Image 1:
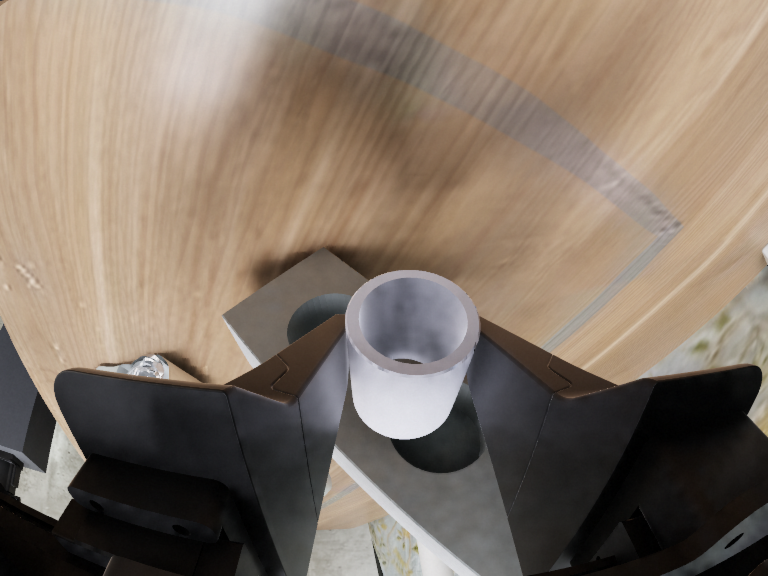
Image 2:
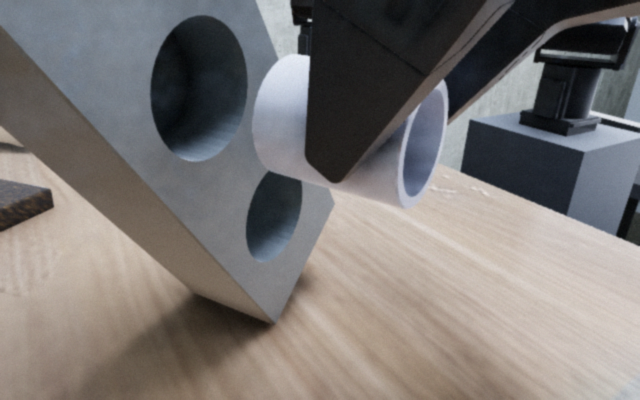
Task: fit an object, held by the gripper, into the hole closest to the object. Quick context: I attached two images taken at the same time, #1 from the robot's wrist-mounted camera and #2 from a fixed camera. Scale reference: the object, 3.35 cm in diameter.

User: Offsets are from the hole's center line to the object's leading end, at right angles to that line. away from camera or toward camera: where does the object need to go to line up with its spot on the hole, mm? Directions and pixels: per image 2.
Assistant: toward camera, 14 mm

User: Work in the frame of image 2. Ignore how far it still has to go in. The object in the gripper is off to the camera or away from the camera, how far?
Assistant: Away from the camera, 14 mm.

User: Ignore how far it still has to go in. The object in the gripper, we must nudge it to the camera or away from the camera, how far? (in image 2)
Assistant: To the camera, 14 mm.

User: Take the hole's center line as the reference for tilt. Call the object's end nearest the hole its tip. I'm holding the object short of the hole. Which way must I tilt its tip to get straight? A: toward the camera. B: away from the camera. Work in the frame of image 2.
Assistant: A

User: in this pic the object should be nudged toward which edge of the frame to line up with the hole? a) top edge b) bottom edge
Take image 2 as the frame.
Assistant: a

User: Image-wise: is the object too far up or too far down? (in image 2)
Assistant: Too far down
